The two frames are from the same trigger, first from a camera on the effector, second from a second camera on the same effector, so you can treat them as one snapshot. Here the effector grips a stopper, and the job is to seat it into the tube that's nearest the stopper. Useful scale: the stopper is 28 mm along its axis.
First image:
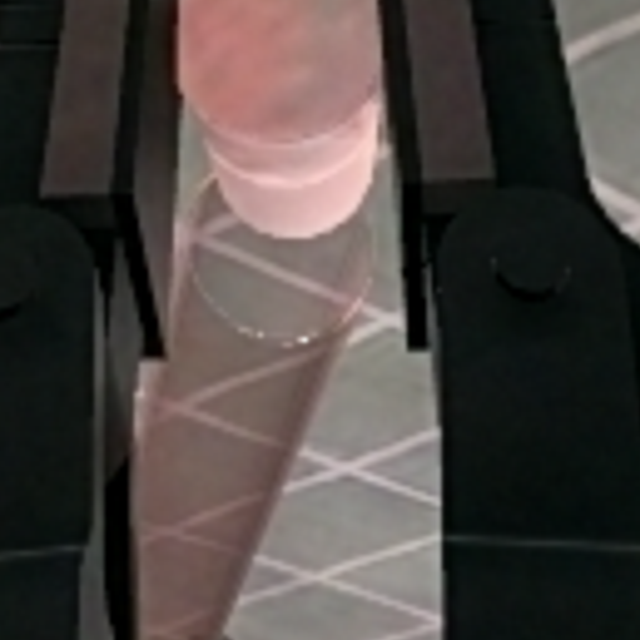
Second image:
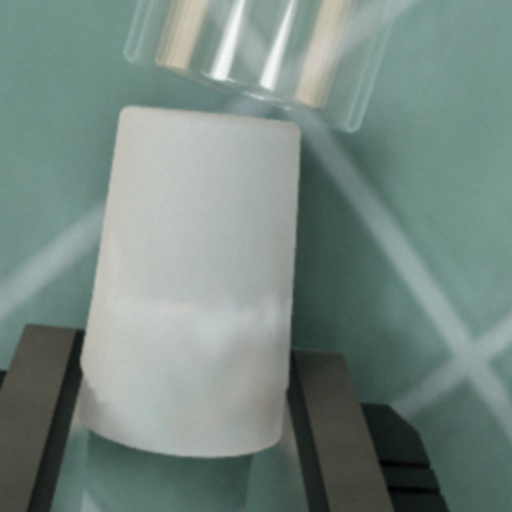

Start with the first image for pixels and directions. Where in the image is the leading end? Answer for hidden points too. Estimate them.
[294, 162]

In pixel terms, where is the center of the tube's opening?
[278, 241]

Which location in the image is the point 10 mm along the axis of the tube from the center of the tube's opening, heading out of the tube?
[293, 194]

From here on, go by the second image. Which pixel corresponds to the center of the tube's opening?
[240, 92]

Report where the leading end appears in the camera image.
[211, 113]

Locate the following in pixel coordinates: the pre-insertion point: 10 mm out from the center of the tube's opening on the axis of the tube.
[204, 209]

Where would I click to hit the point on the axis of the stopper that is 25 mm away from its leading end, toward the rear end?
[182, 389]

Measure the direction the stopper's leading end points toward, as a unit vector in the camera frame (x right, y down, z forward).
[0.08, -0.97, -0.21]

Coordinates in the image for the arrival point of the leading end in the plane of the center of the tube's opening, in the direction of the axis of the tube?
[220, 83]

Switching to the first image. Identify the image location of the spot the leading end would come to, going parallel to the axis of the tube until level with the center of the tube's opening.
[290, 175]

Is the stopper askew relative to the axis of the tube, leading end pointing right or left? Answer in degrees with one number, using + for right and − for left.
+9.7

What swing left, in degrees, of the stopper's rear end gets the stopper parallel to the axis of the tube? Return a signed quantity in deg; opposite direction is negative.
-9.7

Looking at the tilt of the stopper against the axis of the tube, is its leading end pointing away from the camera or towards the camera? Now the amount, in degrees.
away, 7.3°

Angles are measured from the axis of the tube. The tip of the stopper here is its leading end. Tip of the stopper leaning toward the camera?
No

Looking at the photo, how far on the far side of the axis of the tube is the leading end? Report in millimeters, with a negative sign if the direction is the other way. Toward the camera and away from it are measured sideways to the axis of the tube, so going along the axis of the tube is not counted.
+7

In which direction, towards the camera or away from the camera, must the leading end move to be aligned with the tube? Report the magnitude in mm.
towards, 7 mm
